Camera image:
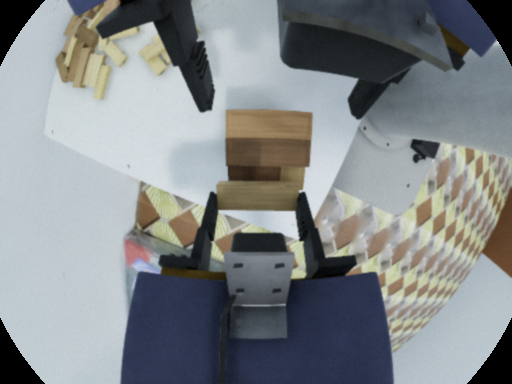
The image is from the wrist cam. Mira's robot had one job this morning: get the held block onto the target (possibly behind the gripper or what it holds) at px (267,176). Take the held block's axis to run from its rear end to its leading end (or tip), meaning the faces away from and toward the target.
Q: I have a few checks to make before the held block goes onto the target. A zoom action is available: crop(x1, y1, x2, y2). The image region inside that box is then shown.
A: crop(210, 120, 350, 260)
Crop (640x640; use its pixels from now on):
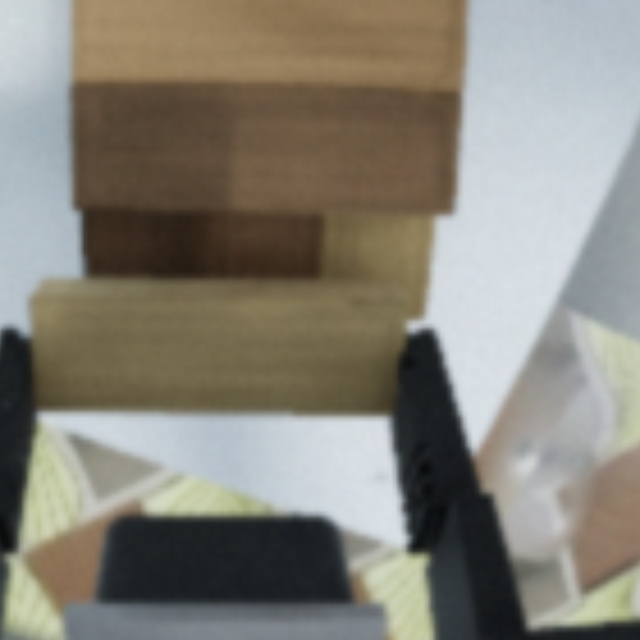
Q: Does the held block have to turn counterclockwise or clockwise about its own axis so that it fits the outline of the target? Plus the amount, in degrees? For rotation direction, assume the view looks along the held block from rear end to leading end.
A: 0.7° clockwise
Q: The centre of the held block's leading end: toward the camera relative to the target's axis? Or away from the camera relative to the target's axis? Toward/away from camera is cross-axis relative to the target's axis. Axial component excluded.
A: away
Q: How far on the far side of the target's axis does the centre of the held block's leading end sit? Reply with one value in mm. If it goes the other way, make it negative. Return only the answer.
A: +12.9
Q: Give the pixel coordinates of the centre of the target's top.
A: (262, 256)
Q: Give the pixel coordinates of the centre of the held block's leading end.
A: (218, 334)
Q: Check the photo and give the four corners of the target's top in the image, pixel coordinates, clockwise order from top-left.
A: (203, 195), (325, 198), (318, 316), (201, 314)
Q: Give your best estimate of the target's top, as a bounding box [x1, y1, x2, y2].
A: [201, 195, 325, 316]
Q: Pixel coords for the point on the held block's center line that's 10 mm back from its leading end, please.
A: (218, 352)
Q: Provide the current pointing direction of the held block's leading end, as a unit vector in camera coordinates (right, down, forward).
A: [0.00, -0.33, 0.95]
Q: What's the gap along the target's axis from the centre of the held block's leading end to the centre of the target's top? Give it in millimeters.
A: Can't tell exactly from nearly end-on: about 0 to 7 mm. A look from the side would help.
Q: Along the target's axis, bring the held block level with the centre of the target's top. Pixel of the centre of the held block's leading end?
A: (217, 329)
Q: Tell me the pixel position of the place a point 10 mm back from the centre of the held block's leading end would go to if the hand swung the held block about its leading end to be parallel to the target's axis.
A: (219, 352)
